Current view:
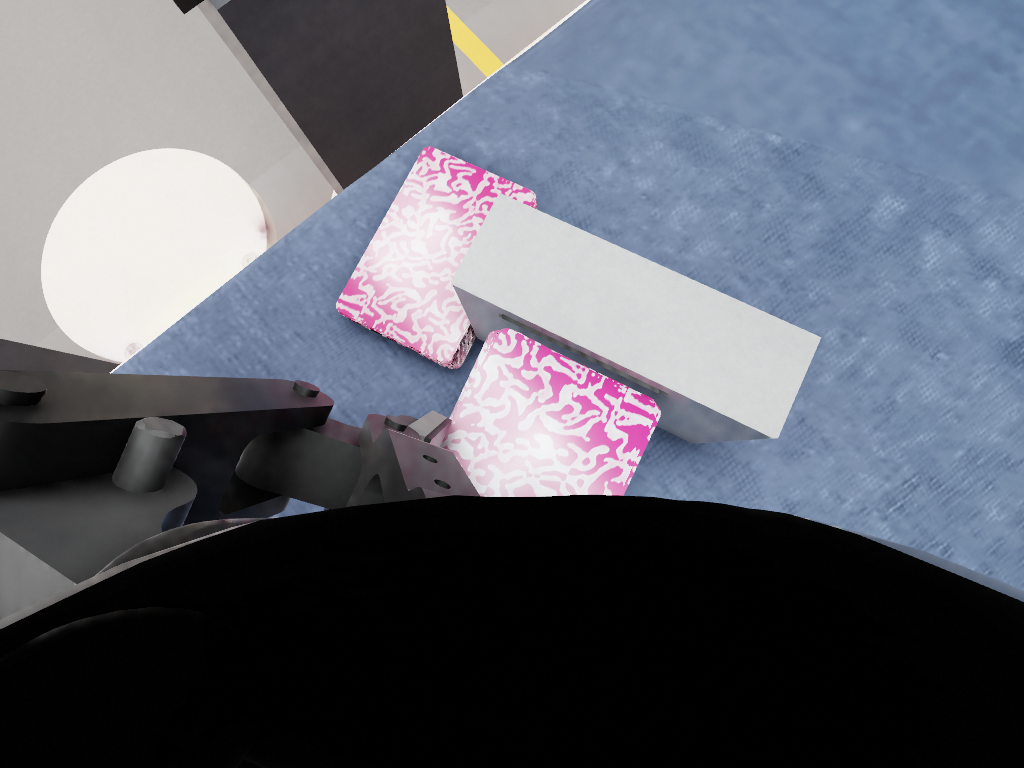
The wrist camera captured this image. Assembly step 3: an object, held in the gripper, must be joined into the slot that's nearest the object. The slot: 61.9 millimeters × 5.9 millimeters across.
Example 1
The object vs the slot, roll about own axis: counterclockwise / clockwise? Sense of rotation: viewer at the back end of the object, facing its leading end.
clockwise

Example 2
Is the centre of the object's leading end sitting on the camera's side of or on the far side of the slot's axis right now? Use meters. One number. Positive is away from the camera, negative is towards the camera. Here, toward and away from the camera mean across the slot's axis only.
+0.0005

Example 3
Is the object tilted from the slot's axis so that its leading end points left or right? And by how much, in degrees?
left, 2°

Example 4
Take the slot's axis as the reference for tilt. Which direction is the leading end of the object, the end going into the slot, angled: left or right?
left

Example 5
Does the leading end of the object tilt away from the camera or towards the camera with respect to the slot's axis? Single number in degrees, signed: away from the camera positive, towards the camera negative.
+1
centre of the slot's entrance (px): (581, 354)
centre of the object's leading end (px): (578, 363)
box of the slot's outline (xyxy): [497, 314, 671, 396]
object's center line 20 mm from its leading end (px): (553, 418)
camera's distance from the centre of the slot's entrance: 15.1 cm
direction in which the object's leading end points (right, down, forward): [0.43, -0.89, 0.13]
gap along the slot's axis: 0.0029 m
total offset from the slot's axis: 0.0007 m
